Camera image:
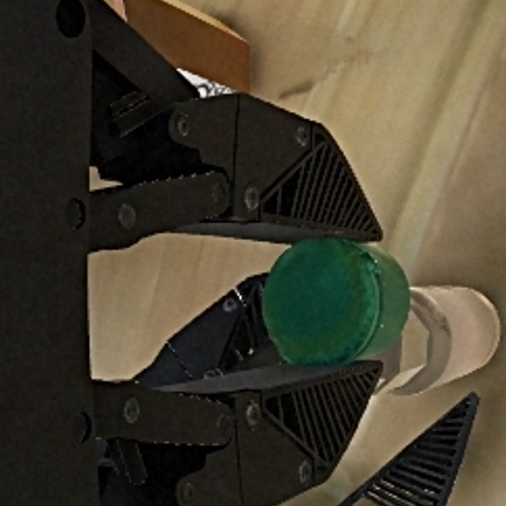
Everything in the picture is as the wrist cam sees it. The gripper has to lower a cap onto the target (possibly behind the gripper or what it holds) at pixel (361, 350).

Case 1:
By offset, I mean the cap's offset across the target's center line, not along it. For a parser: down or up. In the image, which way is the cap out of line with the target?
up

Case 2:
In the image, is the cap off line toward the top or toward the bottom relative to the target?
Toward the top

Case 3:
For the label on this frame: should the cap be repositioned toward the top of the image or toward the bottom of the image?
Bottom

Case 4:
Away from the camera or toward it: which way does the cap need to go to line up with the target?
away
